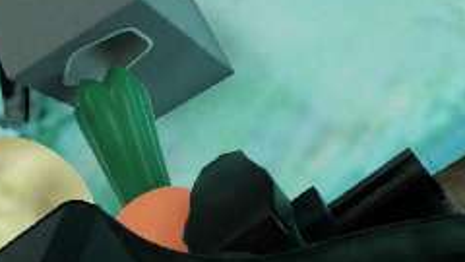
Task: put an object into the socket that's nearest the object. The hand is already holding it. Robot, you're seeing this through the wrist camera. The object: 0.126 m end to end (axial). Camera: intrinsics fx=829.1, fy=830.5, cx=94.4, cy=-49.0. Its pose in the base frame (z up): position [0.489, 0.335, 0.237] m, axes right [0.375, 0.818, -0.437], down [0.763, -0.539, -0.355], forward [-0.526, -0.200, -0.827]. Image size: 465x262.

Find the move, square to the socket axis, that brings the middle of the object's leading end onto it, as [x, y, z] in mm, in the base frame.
[0.0, 3.2, -1.3]
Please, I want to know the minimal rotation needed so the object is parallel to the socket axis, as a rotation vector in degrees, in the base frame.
[0, 10, -2]
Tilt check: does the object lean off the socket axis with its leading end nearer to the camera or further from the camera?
Further
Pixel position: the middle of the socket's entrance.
[106, 58]
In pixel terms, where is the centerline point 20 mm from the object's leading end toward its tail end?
[133, 156]
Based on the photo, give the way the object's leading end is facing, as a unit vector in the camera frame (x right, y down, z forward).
[-0.33, -0.67, 0.67]
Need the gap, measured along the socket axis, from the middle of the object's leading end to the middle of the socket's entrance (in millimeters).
5.6 mm
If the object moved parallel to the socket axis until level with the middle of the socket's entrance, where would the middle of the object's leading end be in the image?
[93, 64]
